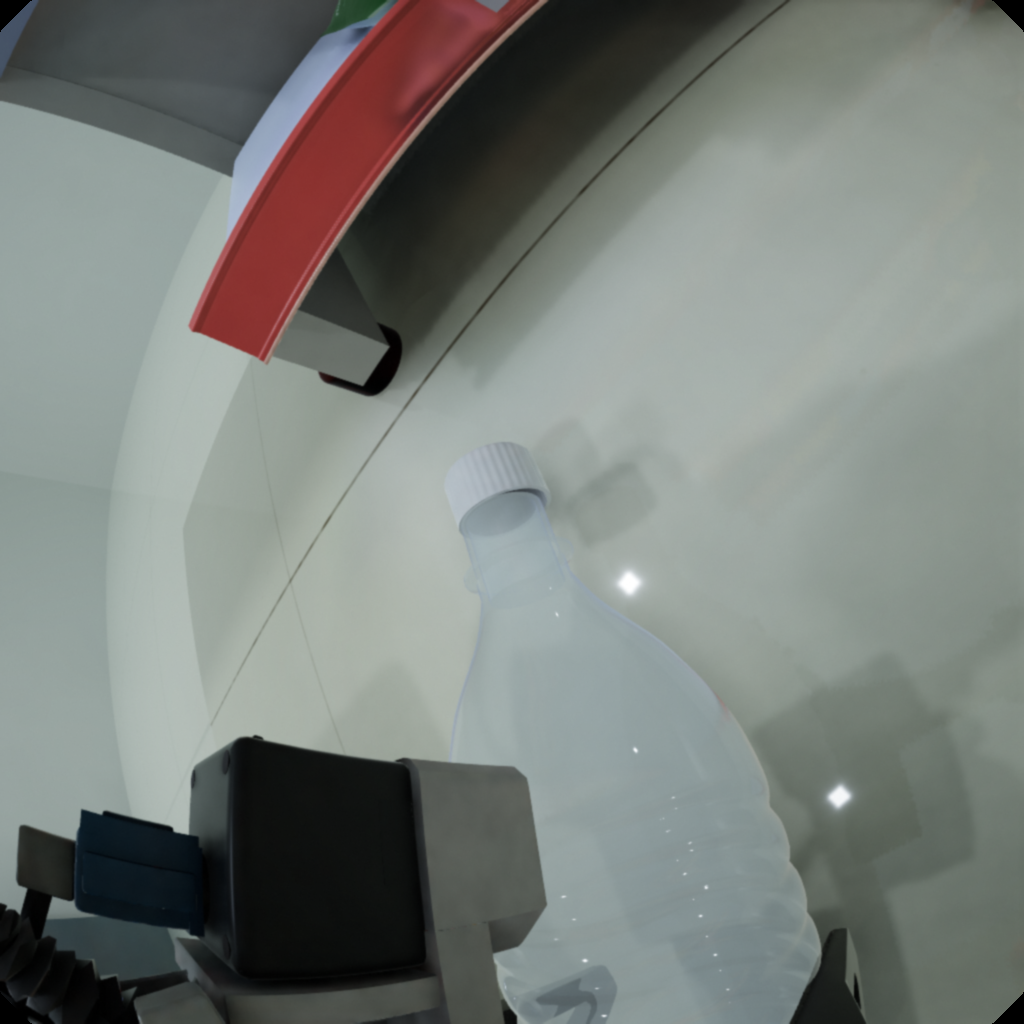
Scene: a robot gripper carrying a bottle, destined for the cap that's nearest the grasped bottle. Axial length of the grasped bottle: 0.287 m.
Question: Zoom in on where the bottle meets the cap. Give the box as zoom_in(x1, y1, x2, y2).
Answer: zoom_in(330, 400, 730, 800)
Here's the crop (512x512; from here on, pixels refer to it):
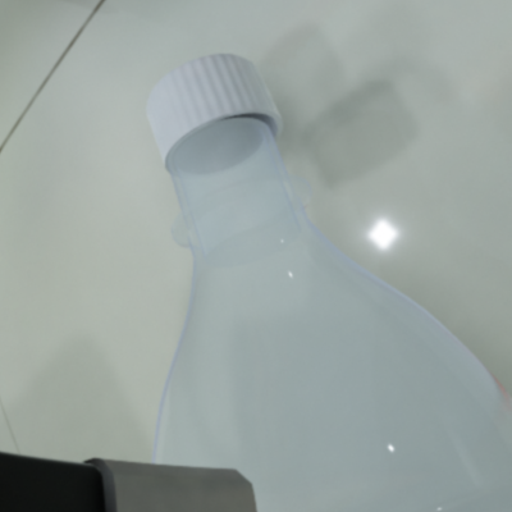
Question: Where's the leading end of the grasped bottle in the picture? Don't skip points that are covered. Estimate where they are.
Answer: (219, 149)
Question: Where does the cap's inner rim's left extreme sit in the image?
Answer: (171, 168)
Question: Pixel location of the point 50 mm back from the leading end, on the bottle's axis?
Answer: (292, 355)
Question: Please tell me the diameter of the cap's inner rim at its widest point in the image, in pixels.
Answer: 114 px
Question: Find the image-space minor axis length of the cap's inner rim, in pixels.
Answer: 49 px
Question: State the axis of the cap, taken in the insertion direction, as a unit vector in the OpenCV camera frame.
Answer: [-0.35, -0.83, 0.43]
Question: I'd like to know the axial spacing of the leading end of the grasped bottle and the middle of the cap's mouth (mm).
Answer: 2 mm
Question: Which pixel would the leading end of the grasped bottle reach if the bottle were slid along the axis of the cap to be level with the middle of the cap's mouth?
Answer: (216, 142)
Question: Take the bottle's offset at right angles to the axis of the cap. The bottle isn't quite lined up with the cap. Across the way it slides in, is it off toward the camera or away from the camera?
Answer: toward
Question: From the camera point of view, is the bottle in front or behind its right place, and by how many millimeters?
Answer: In front, 4 mm
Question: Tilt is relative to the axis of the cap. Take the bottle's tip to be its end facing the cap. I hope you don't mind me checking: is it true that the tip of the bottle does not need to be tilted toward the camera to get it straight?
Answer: No
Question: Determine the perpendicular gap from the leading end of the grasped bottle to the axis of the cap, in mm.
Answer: 4 mm
